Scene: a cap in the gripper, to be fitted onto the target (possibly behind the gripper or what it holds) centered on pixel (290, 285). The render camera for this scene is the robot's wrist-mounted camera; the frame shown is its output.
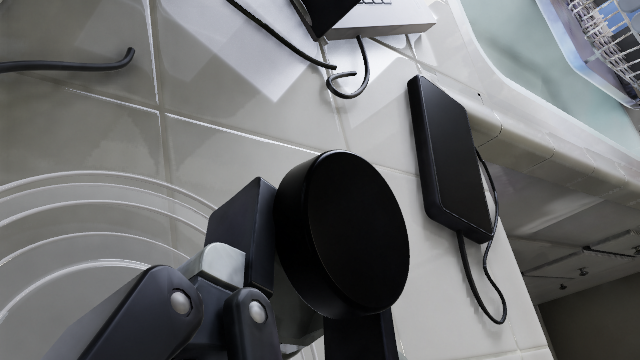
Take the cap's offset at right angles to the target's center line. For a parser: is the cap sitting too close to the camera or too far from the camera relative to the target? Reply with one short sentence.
It is too close to the camera.
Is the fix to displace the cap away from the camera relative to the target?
Yes
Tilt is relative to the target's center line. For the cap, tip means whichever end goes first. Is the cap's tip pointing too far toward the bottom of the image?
No
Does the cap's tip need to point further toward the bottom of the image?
Yes
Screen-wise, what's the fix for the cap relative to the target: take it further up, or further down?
Take it further down on the screen.
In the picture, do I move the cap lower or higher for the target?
Move it lower in the picture.
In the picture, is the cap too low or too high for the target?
It's too high in the picture.
